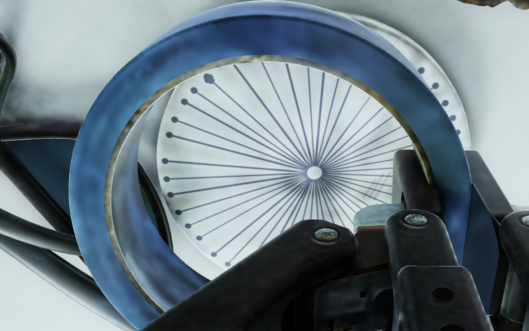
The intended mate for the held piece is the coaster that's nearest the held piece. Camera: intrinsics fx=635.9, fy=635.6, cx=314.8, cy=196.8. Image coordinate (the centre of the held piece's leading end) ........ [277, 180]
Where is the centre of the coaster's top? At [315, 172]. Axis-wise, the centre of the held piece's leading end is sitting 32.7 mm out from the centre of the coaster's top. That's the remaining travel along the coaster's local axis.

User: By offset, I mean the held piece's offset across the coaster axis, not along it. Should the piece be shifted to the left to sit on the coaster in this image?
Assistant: No
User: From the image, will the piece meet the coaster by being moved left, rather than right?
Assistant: No
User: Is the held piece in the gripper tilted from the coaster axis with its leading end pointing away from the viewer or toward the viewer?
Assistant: Away
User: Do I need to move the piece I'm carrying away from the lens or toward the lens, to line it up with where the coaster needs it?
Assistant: I need to move it away from the lens.
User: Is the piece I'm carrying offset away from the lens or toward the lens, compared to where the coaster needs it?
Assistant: It's offset toward the lens.
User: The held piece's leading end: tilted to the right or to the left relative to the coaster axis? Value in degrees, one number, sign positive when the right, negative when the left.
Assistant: 2
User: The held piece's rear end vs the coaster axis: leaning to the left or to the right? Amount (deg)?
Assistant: 2 degrees left
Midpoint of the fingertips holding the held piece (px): [432, 183]
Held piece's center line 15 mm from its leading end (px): [274, 203]
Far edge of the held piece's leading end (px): [285, 327]
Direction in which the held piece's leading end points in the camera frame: [-0.01, -0.40, 0.91]
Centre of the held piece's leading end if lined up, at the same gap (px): [320, 227]
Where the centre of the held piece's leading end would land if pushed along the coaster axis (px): [278, 129]
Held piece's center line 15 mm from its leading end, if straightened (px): [277, 210]
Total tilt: 8 degrees
